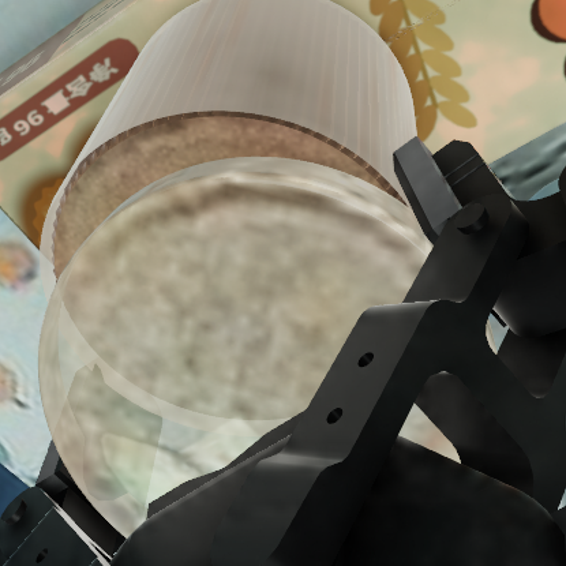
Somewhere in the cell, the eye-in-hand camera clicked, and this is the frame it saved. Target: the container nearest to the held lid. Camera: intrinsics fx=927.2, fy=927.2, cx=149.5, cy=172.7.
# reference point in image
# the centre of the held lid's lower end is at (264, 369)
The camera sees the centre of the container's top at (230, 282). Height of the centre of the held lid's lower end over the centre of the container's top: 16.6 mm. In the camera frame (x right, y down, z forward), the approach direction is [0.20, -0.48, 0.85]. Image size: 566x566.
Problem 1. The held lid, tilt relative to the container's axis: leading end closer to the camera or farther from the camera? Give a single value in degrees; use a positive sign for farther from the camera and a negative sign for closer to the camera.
13
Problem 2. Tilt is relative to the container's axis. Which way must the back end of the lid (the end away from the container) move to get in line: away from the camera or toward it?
Away from the camera
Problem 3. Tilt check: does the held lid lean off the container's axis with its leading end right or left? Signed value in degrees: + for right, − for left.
4
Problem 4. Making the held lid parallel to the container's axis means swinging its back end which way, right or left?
Right
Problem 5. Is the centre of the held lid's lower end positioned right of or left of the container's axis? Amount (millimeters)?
9.4 mm right
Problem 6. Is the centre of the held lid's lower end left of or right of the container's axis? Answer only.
Right
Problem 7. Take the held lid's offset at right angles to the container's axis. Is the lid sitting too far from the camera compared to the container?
Yes
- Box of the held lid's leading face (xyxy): [59, 156, 497, 558]
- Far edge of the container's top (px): (207, 418)
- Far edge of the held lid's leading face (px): (226, 548)
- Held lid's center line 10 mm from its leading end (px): (257, 395)
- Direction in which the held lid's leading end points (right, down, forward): [0.25, -0.26, 0.93]
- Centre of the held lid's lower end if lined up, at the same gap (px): (218, 335)
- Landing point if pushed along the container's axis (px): (273, 313)
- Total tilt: 14°
